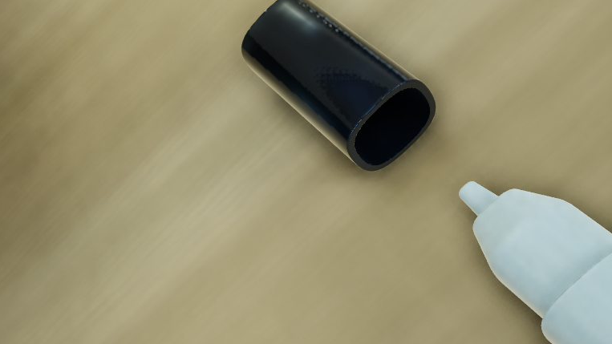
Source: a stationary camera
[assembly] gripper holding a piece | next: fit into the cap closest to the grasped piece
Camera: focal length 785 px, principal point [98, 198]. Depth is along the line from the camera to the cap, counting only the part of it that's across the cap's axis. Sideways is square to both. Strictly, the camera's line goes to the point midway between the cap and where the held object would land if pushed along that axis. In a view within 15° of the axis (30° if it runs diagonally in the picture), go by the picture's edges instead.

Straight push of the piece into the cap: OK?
Yes. It's lined up and straight, so push it straight in.

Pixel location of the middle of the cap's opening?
[392, 128]

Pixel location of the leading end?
[464, 187]

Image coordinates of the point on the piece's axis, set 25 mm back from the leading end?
[595, 292]

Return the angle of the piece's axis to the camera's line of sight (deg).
62.9°

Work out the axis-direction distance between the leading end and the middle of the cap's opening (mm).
18 mm

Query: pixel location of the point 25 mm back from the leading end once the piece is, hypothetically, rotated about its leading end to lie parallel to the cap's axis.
[594, 294]

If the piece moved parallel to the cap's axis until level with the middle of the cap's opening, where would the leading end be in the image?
[388, 125]
